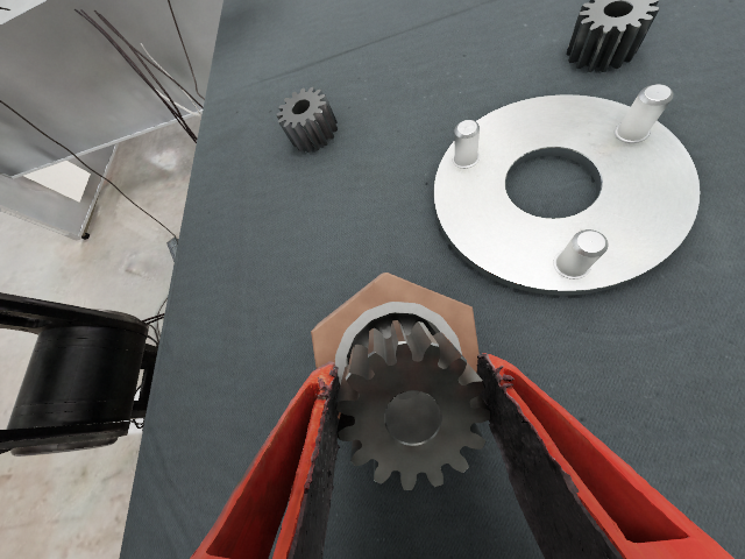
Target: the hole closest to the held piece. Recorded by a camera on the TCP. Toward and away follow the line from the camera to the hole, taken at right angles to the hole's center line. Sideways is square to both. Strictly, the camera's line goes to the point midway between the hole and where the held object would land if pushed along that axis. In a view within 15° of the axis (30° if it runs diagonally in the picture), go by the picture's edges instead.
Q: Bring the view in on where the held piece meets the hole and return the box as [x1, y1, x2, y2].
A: [310, 260, 550, 500]
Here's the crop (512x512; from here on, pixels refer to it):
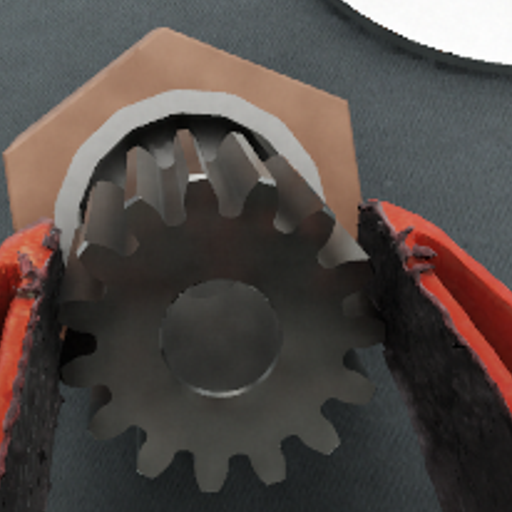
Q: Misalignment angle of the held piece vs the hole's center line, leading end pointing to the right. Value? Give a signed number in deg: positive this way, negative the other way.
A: 6
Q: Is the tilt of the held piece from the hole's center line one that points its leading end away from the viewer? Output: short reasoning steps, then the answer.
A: If it were straight, the held piece would be seen about 20° from end-on
It's seen about 24° from end-on
Its rear end leans 24 - 20 = 4° away from the viewer, so its leading end points toward the viewer
=> No
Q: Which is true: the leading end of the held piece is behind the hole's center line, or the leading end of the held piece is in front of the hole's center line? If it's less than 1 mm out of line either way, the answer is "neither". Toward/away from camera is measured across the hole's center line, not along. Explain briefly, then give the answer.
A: Leading end at (201, 253), hole at (192, 227)
Gap along the axis ≈ 13.0 mm
Pushed straight in, it lands at (189, 231)
Its miss has a component of 1.7 px away from the viewer
Scale that way ≈ 5.34 px/mm
Offset = 1.7 / 5.34 = 0.3 mm
=> neither
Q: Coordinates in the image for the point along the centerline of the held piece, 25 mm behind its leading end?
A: (220, 335)
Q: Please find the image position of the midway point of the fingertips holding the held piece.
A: (206, 264)
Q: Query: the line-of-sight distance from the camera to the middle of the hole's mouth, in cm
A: 12.5 cm
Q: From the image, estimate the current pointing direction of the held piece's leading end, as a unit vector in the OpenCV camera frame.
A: [0.01, -0.09, 1.00]
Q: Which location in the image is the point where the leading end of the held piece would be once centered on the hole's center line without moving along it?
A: (204, 249)
